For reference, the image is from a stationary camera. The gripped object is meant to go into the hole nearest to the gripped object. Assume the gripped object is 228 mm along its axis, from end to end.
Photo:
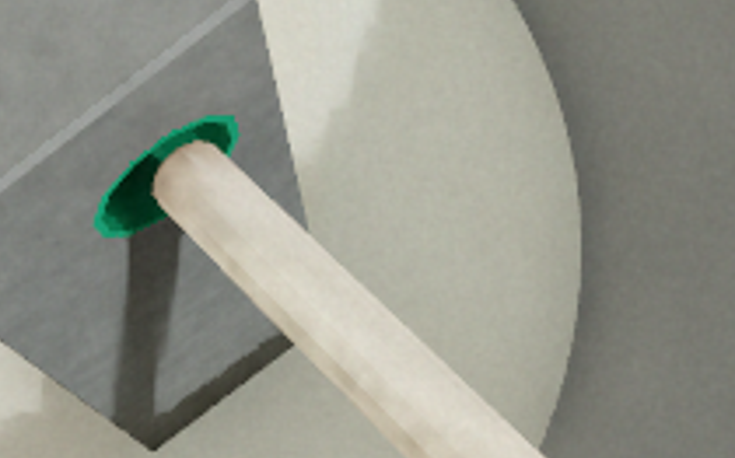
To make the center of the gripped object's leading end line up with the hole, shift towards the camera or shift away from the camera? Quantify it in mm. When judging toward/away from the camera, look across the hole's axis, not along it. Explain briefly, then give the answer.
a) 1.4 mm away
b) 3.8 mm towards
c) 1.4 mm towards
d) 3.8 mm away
Leading end at (181,169), hole at (167,178)
Gap along the axis ≈ 1.6 mm
Pushed straight in, it lands at (166,151)
Its miss has a component of 21.5 px towards the camera
Scale that way ≈ 5.64 px/mm
Offset = 21.5 / 5.64 = 3.8 mm
Final answer: d

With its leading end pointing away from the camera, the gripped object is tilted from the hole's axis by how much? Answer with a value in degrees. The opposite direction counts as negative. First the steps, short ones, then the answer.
If it were straight, the gripped object would be seen about 69° from end-on
It's seen about 55° from end-on
Its rear end leans 69 - 55 = 14° towards the camera, so its leading end points away from the camera
Final answer: 14

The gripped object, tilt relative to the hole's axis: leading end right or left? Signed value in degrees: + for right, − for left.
-5

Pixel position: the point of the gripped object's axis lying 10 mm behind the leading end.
(277,264)

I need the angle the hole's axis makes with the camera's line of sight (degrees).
68

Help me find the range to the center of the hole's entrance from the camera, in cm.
8.8 cm

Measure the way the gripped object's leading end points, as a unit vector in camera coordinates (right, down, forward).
[-0.55, -0.63, 0.54]
